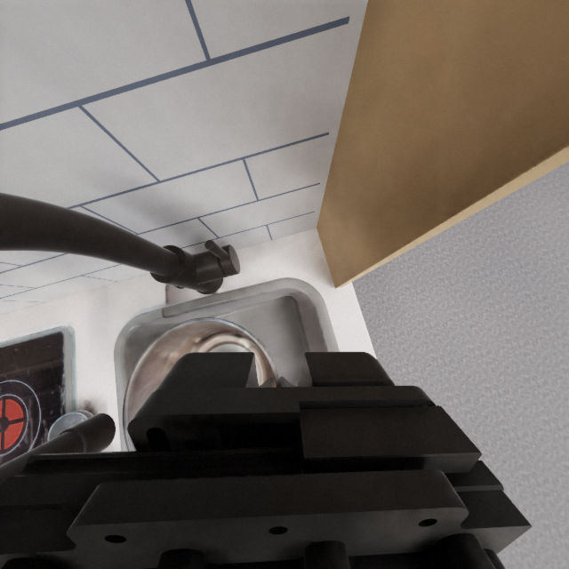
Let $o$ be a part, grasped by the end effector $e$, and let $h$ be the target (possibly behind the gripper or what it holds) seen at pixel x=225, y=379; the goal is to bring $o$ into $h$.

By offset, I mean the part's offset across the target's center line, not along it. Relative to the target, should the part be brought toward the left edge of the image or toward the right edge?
It should be brought toward the left edge.
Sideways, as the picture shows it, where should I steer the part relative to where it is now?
Further left
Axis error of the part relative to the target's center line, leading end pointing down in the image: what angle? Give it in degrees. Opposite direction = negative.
2.8
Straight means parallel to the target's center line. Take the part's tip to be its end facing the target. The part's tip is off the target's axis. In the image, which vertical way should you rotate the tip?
Up
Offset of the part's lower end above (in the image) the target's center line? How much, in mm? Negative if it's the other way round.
4.3
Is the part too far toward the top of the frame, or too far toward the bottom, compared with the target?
Too far toward the top
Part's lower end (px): (227, 377)
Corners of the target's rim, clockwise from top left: (118, 328), (308, 278), (354, 441), (131, 493)
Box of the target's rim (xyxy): [118, 278, 354, 493]
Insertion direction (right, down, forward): [0.07, 0.16, 0.98]
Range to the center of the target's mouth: 21.6 cm
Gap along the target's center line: 8.2 mm
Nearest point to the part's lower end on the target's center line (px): (221, 382)
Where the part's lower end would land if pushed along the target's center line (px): (230, 375)
